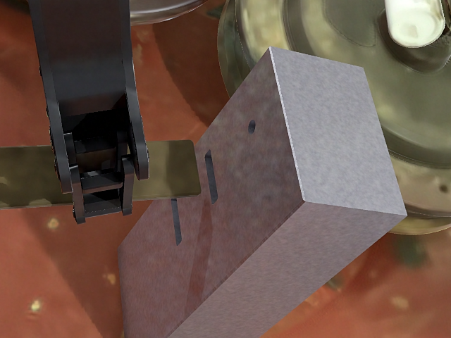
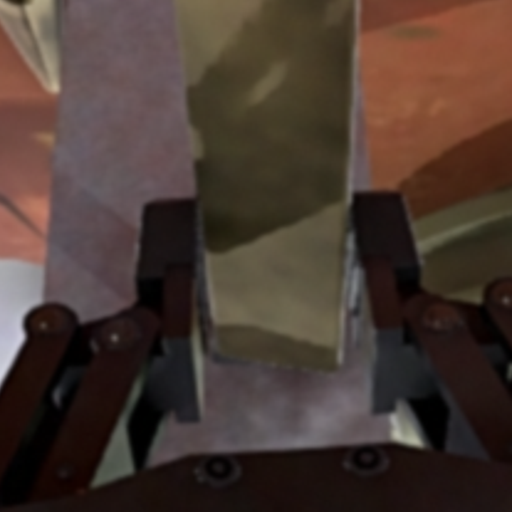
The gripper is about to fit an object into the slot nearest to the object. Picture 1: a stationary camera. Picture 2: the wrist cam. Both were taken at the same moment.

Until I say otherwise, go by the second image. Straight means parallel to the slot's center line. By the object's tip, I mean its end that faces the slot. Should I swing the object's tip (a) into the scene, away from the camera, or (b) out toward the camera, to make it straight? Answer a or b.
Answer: a
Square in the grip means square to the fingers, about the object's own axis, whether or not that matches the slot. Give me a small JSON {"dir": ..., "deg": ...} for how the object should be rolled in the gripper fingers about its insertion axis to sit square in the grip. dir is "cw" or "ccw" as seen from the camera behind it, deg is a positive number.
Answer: {"dir": "ccw", "deg": 15}
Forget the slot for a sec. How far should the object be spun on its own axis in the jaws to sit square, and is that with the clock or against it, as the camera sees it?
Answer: 15 degrees against the clock
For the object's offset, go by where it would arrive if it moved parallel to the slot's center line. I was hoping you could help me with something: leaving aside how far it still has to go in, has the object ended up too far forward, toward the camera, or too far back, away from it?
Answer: forward
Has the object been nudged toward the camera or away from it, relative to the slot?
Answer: Toward it
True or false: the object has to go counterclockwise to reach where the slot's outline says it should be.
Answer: True.
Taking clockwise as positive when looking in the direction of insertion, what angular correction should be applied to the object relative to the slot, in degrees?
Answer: -14°
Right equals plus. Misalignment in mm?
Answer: 1 mm
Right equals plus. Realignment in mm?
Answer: -1 mm
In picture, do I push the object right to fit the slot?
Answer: No
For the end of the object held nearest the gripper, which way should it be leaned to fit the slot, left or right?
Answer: right
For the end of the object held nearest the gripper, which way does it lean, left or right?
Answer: left
